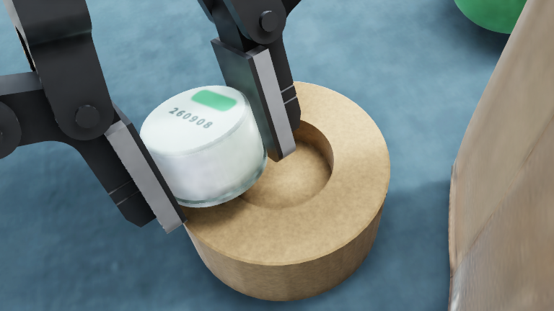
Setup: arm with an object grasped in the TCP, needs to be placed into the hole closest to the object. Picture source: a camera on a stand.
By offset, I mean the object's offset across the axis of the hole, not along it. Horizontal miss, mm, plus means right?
-20.1 mm
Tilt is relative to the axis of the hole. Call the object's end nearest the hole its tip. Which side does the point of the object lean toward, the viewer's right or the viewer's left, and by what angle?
The viewer's right, 6°
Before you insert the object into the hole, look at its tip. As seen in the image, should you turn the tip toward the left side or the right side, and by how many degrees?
The left side, 6 degrees
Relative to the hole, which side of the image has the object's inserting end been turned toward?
Right
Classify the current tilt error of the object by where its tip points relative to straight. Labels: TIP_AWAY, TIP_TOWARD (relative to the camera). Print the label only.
TIP_TOWARD
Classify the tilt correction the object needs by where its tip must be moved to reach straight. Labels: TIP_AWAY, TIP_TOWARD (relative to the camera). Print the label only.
TIP_AWAY
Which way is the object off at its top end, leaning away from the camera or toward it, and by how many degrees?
Away from the camera, 16°
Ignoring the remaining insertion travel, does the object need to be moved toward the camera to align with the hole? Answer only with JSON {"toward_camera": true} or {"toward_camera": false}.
{"toward_camera": false}
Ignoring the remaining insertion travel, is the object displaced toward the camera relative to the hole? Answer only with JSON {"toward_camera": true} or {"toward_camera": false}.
{"toward_camera": true}
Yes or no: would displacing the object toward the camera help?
No
